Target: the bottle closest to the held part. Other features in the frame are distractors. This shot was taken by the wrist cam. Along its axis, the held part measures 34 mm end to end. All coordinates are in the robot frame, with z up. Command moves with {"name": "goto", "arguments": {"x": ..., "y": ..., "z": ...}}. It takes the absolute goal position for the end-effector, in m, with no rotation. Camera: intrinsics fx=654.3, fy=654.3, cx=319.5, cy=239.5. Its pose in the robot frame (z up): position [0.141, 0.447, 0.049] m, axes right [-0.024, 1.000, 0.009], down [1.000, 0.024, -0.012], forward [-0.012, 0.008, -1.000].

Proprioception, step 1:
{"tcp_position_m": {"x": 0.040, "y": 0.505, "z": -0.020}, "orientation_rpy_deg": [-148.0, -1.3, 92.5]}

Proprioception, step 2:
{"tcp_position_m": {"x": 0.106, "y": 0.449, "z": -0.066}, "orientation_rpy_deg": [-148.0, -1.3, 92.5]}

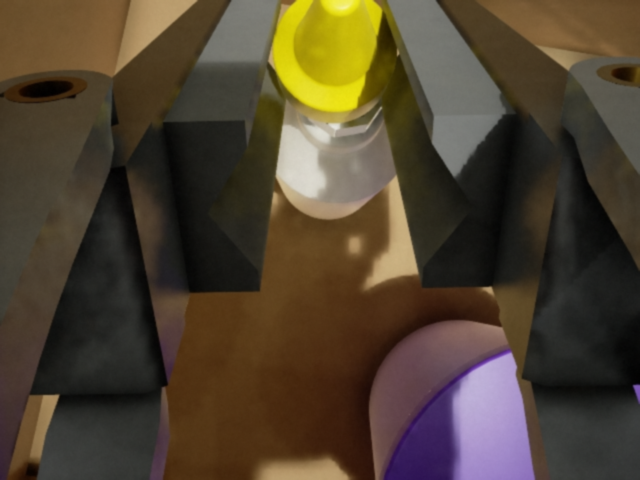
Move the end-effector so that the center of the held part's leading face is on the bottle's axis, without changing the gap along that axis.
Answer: {"name": "goto", "arguments": {"x": 0.109, "y": 0.451, "z": -0.066}}

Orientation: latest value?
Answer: [-148.0, -1.3, 92.5]

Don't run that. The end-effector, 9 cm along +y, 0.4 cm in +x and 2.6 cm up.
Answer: {"name": "goto", "arguments": {"x": 0.110, "y": 0.539, "z": -0.040}}

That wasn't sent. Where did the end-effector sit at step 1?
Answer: {"x": 0.040, "y": 0.505, "z": -0.020}
